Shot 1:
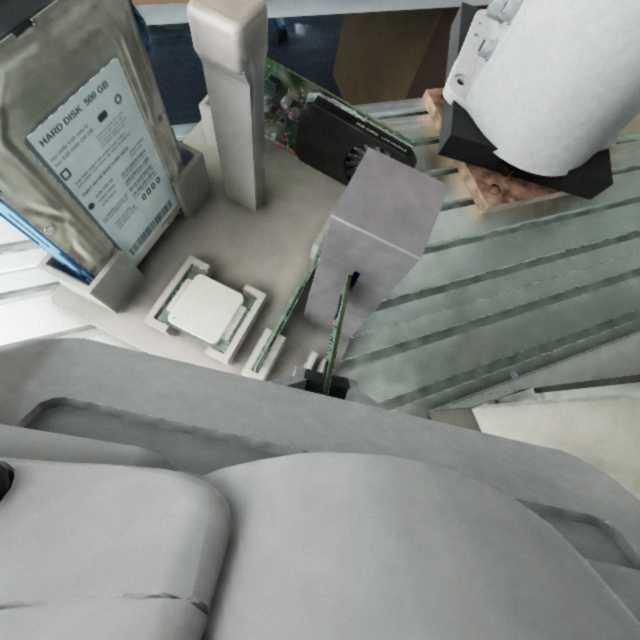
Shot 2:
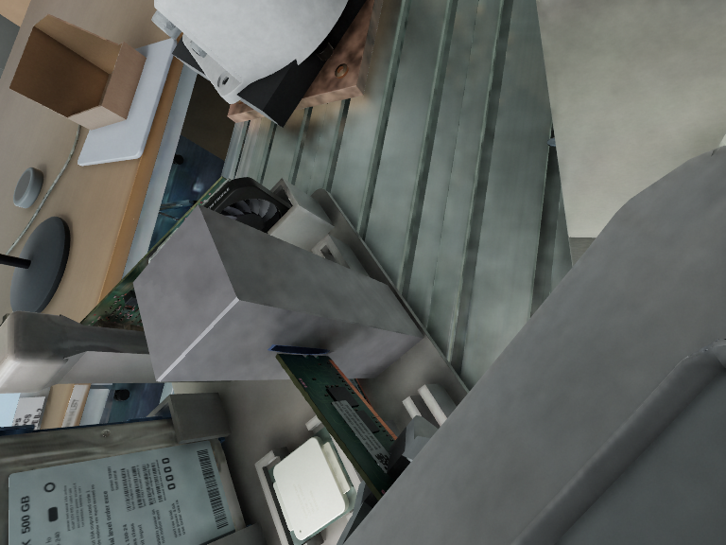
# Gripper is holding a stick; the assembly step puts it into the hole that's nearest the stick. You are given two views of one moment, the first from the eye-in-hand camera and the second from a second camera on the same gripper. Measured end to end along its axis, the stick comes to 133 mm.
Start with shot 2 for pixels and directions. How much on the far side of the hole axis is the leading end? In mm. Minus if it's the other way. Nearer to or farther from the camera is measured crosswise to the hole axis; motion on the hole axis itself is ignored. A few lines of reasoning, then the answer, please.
Shot 2: leading end at x=304, y=356, hole at x=301, y=350
Shot 1: leading end at x=344, y=287, hole at x=349, y=285
Let g be the gap along the axis, d the offset away from shot 2's camera, and s the offset to the right in shot 2
s ≈ 0.0 mm
In shot 2 it looks 2.5 mm out along the axis: 0.91 g + 0.41 d = 2.5
In shot 1 it looks -2.1 mm across the axis (right is positive): -0.57 d + 0.82 s = -2.1
Solving: g = 1.1 mm, d = 3.7 mm
=> +3.7

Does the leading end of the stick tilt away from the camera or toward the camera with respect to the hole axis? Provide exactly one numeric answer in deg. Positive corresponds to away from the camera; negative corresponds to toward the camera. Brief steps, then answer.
If it were straight, the stick would be seen about 66° from end-on
It's seen about 59° from end-on
Its tail end leans 66 - 59 = 7° toward the camera, so its leading end points away from the camera
=> +7

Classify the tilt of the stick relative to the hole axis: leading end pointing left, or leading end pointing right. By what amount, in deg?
Left, 10°

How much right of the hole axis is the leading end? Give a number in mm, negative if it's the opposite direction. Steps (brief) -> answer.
Leading end at x=304, y=356, hole at x=301, y=350
Gap along the axis ≈ 1.0 mm
Pushed straight in, it lands at x=303, y=353
Its miss has a component of 0.1 px right
Scale that way ≈ 2.58 px/mm
Offset = 0.1 / 2.58 = 0.0 mm
=> 0.0

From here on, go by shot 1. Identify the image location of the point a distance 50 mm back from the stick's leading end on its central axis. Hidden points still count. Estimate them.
x=326, y=377

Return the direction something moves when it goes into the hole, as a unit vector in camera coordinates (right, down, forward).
[0.42, -0.84, 0.34]

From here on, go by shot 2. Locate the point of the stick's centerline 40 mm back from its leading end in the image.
x=366, y=435

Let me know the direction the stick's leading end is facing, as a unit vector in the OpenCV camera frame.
[-0.62, -0.55, 0.56]

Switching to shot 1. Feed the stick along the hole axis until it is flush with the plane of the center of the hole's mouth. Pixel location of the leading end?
x=345, y=285
